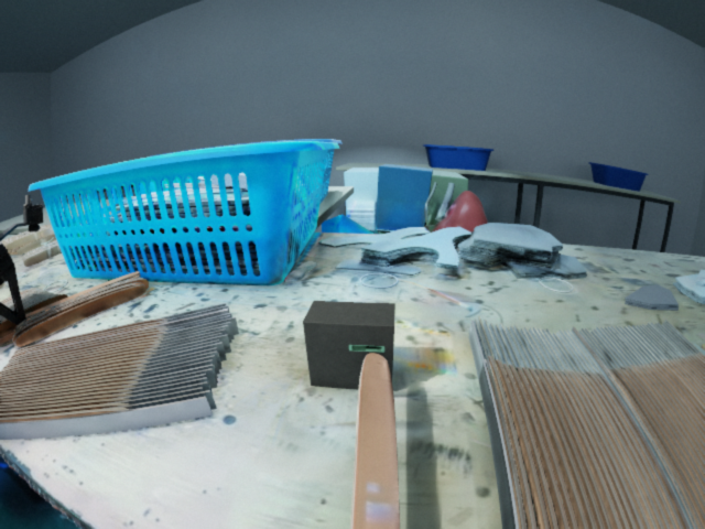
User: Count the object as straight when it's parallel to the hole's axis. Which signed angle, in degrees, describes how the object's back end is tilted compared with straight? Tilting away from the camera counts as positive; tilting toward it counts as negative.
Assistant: +4°

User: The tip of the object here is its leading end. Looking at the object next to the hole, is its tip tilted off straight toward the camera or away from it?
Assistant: Its tip is tilted off toward the camera.

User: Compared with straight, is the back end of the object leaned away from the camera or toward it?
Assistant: Away from the camera

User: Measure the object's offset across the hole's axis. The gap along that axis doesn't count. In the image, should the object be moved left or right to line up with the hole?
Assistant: Left

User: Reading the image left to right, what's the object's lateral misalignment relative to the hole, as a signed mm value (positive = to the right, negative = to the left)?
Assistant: +7 mm

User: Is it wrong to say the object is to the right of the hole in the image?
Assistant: No

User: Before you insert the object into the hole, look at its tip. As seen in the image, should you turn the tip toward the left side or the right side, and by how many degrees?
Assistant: The right side, 5 degrees

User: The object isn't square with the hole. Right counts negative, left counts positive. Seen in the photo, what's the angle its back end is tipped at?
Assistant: -5°

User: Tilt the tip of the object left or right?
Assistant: Right

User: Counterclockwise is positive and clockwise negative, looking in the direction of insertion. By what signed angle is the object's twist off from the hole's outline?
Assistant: -21°

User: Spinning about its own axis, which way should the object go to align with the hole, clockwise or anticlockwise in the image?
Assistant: It should go anticlockwise.
